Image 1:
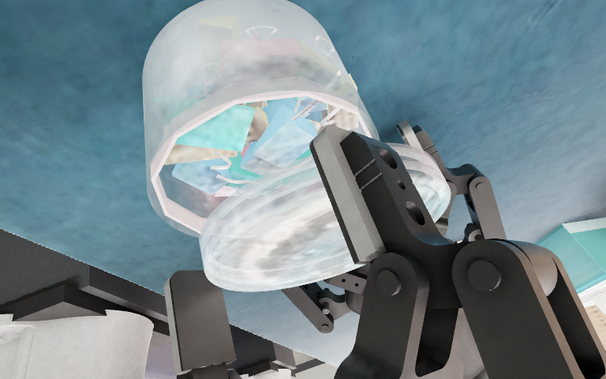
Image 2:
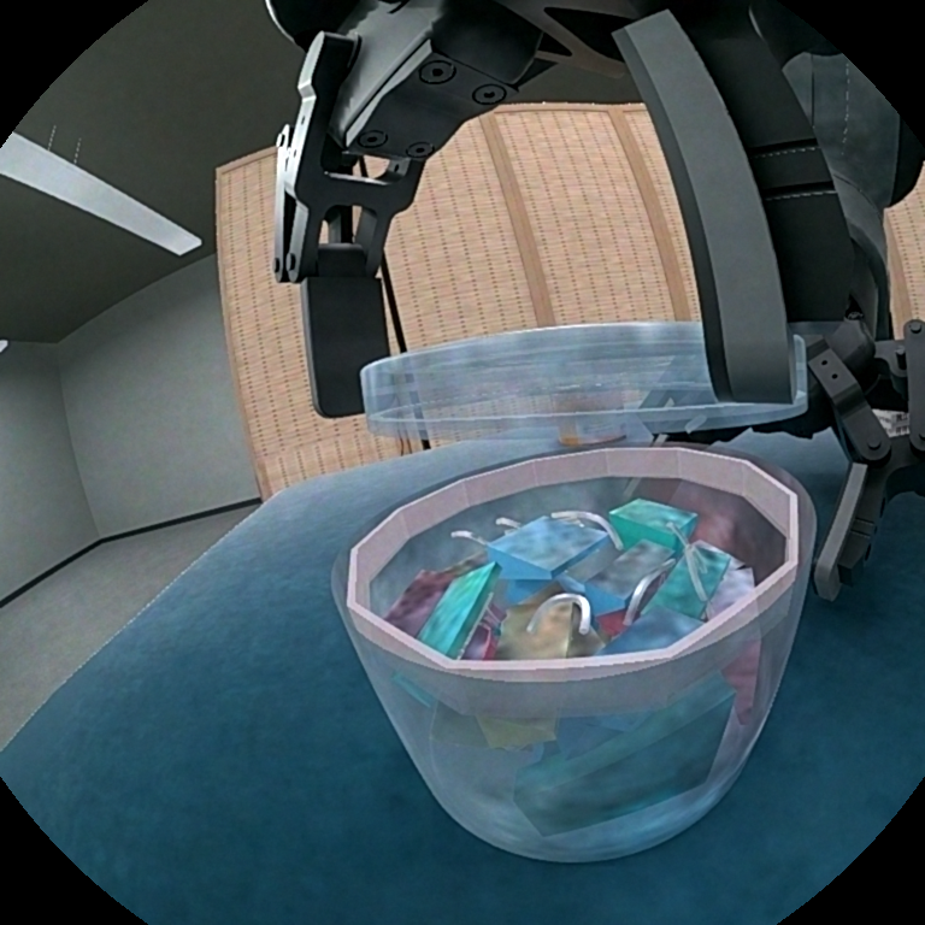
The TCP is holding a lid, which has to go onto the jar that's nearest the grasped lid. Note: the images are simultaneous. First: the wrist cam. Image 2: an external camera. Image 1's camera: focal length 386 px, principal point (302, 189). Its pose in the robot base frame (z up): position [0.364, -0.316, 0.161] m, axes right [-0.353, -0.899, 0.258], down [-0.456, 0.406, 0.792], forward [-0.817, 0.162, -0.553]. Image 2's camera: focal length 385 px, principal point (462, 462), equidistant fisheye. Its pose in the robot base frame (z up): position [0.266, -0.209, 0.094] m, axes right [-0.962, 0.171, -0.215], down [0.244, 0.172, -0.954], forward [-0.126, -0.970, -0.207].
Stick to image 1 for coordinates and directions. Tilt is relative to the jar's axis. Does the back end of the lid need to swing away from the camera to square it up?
No
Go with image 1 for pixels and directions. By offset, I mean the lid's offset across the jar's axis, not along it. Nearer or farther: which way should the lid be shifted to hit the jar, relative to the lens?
Nearer
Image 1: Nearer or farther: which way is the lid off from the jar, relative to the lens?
Farther
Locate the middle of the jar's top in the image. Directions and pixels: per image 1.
(270, 180)
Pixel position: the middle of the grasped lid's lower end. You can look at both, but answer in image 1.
(322, 218)
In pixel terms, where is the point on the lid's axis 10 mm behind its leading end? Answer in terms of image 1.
(329, 239)
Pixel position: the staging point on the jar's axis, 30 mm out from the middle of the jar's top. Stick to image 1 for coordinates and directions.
(286, 242)
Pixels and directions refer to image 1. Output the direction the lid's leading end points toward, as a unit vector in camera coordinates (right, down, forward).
[-0.29, -0.84, 0.46]
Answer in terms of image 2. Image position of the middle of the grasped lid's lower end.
(586, 402)
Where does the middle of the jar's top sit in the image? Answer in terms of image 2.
(567, 507)
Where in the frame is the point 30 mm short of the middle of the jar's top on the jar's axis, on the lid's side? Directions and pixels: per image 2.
(542, 361)
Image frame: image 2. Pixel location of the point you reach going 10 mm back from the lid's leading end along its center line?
(583, 360)
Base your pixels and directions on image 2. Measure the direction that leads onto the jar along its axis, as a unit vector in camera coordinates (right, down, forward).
[0.21, 0.95, 0.21]
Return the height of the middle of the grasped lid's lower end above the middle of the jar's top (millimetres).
18.6 mm
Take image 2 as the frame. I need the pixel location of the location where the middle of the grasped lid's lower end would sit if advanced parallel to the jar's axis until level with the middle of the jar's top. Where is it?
(597, 476)
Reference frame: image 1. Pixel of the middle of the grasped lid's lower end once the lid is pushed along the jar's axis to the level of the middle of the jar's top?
(310, 184)
